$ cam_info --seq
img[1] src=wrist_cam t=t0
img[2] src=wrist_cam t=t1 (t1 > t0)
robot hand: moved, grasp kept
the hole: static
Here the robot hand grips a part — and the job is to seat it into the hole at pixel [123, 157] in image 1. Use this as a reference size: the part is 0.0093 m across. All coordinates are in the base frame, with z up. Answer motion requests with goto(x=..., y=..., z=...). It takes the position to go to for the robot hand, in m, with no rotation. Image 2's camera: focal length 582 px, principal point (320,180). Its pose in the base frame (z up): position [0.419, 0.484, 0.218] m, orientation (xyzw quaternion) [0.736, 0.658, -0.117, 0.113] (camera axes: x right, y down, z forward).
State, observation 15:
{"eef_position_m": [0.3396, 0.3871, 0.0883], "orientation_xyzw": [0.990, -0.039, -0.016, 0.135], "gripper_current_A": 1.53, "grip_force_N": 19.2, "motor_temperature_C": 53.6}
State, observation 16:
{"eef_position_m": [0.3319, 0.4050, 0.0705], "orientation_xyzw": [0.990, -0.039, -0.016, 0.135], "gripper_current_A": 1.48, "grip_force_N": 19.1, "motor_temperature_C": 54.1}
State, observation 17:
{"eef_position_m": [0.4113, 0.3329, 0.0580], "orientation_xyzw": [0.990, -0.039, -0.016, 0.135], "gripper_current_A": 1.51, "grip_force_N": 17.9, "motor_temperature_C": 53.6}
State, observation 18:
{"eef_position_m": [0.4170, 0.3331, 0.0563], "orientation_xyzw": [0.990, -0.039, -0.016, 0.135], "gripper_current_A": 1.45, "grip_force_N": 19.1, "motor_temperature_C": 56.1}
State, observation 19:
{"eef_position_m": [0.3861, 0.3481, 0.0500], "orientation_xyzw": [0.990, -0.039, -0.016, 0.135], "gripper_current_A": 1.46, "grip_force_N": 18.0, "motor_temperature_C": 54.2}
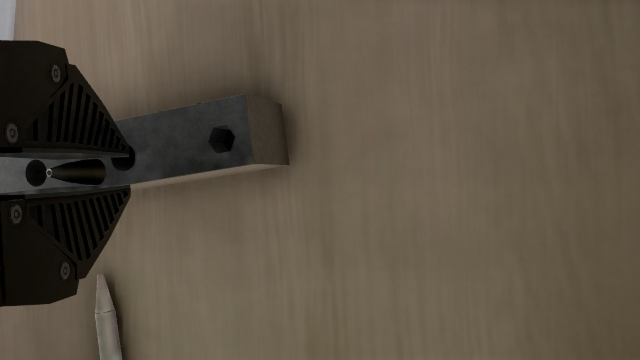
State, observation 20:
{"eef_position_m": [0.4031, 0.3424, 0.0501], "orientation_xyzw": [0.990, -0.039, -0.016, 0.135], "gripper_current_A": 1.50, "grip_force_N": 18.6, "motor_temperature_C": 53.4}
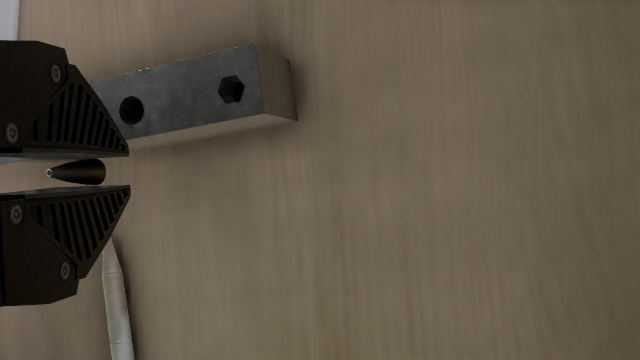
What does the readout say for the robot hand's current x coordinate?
0.4031 m
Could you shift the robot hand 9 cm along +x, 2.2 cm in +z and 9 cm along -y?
goto(x=0.4931, y=0.2524, z=0.0721)
